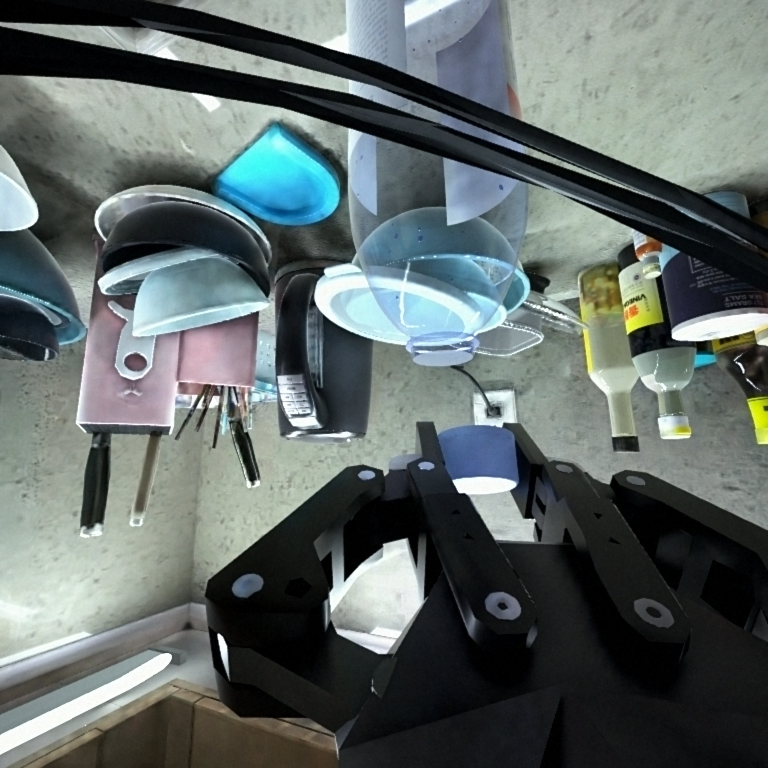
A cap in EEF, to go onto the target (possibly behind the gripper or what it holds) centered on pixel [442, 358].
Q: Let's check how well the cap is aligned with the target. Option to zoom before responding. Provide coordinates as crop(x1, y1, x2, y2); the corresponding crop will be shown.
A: crop(390, 300, 610, 520)
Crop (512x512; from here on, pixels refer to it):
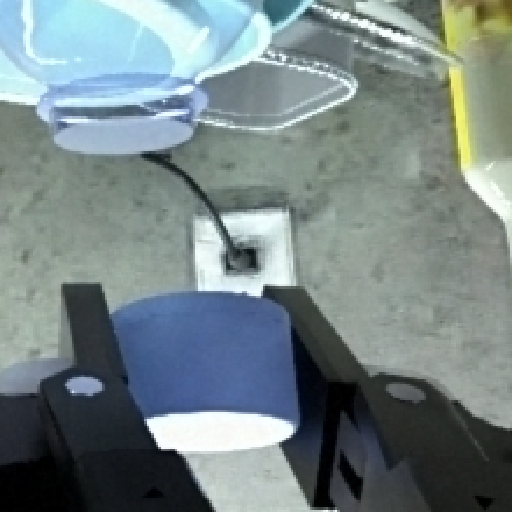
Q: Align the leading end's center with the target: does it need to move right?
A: no
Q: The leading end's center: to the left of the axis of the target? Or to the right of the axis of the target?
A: right
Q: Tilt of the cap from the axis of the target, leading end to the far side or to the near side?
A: far side
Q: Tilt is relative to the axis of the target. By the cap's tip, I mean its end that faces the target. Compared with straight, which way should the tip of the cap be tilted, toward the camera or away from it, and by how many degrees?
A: Toward the camera, 15°
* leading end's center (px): (194, 322)
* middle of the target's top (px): (122, 137)
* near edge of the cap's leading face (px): (195, 290)
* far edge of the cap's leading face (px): (193, 349)
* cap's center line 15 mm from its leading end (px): (202, 411)
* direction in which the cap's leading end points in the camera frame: [0.02, -0.89, 0.45]
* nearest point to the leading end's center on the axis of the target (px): (131, 324)
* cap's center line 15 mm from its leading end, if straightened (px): (200, 414)
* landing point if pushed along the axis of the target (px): (183, 129)
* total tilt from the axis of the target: 15 degrees
